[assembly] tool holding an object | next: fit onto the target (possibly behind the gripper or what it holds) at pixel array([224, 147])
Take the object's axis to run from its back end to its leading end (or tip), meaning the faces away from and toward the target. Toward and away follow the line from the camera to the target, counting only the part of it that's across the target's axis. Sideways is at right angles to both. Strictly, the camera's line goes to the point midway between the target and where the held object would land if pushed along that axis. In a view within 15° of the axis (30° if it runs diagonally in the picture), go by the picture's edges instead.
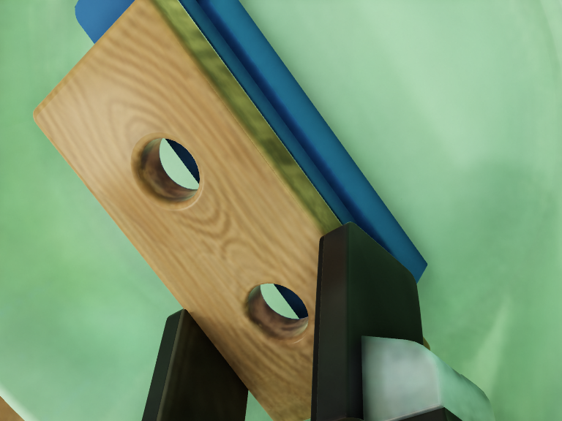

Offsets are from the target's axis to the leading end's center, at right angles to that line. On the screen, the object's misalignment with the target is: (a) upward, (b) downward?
(b) downward
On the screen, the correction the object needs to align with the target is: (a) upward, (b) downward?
(a) upward
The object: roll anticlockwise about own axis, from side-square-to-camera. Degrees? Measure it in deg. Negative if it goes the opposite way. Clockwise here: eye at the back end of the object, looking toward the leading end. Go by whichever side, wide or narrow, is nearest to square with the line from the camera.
-11
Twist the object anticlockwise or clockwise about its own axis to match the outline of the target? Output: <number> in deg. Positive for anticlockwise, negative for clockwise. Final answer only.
2
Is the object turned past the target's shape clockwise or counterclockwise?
clockwise
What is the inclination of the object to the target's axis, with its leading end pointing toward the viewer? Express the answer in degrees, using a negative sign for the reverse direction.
-8
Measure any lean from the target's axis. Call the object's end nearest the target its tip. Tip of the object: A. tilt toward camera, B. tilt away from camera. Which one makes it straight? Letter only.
A
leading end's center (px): (239, 222)
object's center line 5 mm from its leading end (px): (229, 233)
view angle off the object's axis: 36 degrees
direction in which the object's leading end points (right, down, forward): [0.35, -0.40, 0.84]
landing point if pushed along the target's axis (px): (253, 211)
